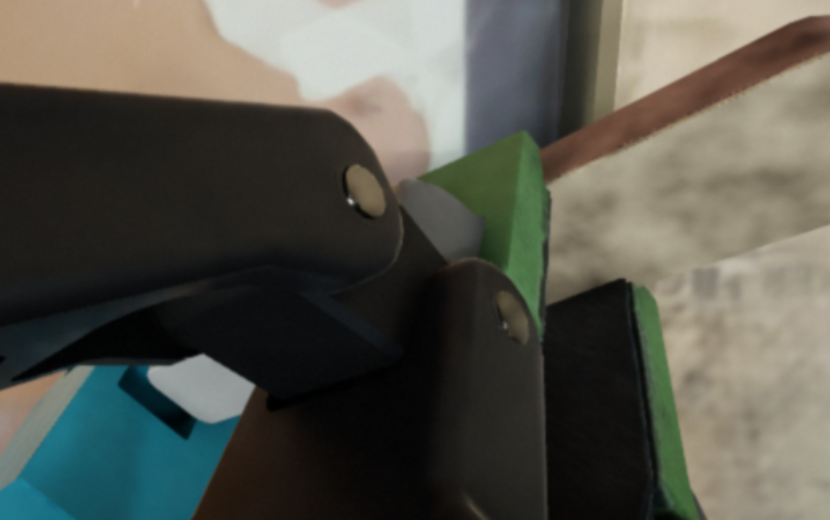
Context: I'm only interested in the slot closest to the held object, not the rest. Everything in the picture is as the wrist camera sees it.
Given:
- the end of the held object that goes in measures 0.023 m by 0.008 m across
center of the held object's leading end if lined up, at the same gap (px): (178, 386)
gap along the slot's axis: 9.8 mm
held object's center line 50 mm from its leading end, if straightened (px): (298, 307)
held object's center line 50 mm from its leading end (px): (315, 331)
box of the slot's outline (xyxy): [116, 356, 201, 441]

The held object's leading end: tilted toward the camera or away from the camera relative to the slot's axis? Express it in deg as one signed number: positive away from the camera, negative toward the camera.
-1

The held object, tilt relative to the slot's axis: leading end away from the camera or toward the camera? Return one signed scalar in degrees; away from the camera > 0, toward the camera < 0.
-1
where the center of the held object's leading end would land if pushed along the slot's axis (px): (161, 400)
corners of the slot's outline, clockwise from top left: (134, 356), (201, 411), (186, 441), (116, 385)
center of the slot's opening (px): (160, 398)
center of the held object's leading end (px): (179, 387)

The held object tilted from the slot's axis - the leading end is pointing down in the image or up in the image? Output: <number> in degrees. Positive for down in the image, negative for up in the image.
-7

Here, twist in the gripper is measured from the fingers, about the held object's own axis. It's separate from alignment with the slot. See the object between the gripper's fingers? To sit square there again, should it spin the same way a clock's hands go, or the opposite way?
It should spin the same way as a clock's hands, by 12°.

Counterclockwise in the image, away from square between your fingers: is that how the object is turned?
Yes

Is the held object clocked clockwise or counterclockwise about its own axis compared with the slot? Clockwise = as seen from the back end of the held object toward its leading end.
counterclockwise
